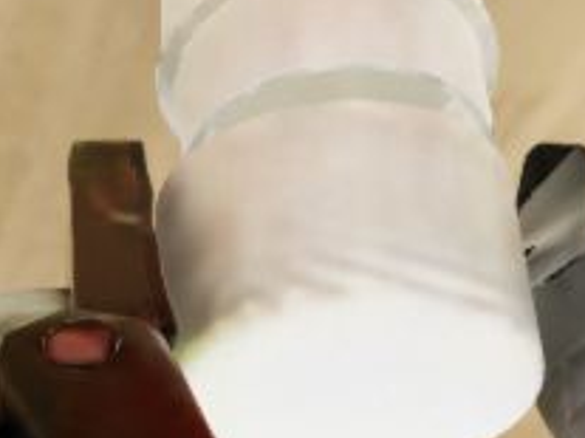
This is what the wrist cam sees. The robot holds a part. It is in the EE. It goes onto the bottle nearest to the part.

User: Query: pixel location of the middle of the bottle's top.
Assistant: x=339, y=173
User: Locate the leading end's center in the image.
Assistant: x=331, y=207
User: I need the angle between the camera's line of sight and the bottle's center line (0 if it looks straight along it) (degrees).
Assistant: 49
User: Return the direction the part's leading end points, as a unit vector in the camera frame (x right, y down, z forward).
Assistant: [-0.02, -0.77, 0.63]
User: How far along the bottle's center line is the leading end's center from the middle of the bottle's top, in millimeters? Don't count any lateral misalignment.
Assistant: 4 mm
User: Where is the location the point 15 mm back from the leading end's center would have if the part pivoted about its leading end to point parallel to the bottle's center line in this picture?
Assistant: x=346, y=340
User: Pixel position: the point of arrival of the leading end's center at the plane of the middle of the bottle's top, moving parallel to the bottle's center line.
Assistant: x=327, y=177
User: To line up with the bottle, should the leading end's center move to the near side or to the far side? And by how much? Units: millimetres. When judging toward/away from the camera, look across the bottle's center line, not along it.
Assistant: 0 mm
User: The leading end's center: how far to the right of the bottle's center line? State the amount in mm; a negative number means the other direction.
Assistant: -1
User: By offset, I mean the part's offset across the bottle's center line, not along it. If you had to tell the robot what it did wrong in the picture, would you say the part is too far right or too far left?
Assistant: I'd say it's too far left.
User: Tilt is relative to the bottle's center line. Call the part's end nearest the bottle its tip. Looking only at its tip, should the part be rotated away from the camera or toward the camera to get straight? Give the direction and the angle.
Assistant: Away from the camera, 6°
